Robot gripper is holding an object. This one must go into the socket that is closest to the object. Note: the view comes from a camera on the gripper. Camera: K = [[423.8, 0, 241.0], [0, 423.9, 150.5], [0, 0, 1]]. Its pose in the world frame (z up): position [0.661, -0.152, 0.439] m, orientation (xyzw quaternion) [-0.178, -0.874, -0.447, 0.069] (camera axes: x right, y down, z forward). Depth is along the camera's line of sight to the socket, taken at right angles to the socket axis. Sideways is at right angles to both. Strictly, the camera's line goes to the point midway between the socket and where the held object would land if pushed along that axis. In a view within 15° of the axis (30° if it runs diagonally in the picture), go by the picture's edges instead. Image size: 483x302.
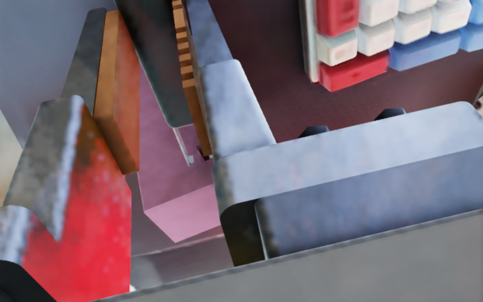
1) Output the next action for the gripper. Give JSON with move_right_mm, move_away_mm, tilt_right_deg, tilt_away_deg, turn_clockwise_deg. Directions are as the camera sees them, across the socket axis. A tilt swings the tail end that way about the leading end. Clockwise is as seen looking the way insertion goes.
{"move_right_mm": 5.8, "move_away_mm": 2.4, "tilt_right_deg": -7, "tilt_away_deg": 7, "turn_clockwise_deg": -5}
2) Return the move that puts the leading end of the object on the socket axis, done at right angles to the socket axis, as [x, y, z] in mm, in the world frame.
[-5.3, 0.0, -3.4]
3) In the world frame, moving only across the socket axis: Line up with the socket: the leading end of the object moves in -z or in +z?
-z
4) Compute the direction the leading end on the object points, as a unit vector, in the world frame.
[0.14, 0.99, -0.10]
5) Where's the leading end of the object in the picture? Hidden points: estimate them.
(201, 157)
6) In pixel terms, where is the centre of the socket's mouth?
(213, 148)
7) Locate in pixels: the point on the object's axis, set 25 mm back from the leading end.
(188, 119)
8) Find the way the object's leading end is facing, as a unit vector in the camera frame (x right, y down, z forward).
[0.09, 0.50, 0.86]
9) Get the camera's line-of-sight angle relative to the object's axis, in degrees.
31
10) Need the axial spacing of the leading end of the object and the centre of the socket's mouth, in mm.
2
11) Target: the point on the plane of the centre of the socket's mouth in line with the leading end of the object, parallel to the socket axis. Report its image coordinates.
(203, 160)
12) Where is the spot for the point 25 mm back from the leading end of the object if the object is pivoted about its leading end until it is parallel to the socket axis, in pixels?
(176, 117)
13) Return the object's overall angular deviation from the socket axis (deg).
10
